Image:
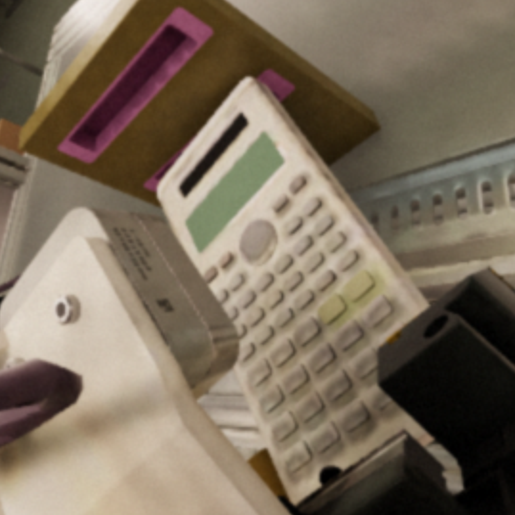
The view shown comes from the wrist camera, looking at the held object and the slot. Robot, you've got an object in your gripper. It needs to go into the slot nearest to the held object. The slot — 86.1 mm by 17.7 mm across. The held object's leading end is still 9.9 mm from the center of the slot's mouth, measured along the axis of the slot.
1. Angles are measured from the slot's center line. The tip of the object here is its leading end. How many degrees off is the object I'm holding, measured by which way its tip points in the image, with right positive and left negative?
-13°
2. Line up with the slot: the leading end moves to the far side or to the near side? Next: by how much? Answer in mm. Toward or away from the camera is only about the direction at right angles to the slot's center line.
13.9 mm to the far side
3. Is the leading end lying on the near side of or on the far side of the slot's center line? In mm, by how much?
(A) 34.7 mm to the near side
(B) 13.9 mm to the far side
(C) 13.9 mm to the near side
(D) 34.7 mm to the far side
C
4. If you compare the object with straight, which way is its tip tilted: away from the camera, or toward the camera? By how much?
Away from the camera, 4 degrees
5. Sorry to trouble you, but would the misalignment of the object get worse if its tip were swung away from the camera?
Yes
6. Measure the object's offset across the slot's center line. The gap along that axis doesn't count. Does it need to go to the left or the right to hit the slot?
right
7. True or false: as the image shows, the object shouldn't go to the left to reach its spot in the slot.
True
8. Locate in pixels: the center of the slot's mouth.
(213, 140)
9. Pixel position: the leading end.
(205, 137)
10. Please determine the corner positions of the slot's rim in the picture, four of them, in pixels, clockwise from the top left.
(153, 178), (257, 81), (281, 97), (176, 189)
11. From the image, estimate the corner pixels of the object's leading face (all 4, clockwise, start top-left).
(244, 75), (260, 85), (172, 190), (155, 184)
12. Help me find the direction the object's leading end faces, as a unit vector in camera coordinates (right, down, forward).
[-0.33, -0.68, 0.65]
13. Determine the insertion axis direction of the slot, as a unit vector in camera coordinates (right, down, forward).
[-0.12, -0.79, 0.60]
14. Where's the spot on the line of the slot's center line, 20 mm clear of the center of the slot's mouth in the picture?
(218, 167)
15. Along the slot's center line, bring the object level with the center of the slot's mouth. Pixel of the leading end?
(203, 123)
